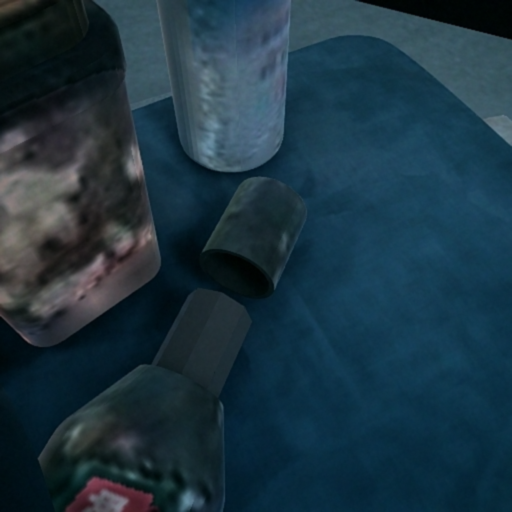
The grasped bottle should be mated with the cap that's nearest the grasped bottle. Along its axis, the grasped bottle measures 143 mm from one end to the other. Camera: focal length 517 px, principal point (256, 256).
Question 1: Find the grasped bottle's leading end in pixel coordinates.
(220, 308)
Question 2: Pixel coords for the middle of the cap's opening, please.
(236, 275)
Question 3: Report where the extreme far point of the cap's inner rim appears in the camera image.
(229, 289)
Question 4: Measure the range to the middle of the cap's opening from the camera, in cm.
17.2 cm
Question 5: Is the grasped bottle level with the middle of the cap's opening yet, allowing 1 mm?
No
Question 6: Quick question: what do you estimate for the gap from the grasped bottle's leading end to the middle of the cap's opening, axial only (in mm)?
13
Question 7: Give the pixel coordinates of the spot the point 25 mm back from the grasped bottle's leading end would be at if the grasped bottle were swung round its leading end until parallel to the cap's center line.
(185, 377)
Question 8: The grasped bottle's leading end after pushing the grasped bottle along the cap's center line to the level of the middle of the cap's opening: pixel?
(235, 277)
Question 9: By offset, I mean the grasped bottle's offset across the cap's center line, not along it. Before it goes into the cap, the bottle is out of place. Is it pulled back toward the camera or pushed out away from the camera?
Pushed out
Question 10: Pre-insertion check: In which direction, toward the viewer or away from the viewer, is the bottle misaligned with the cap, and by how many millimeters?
Away from the viewer, 2 mm
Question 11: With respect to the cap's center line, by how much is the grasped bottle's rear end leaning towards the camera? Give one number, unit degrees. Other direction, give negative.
1
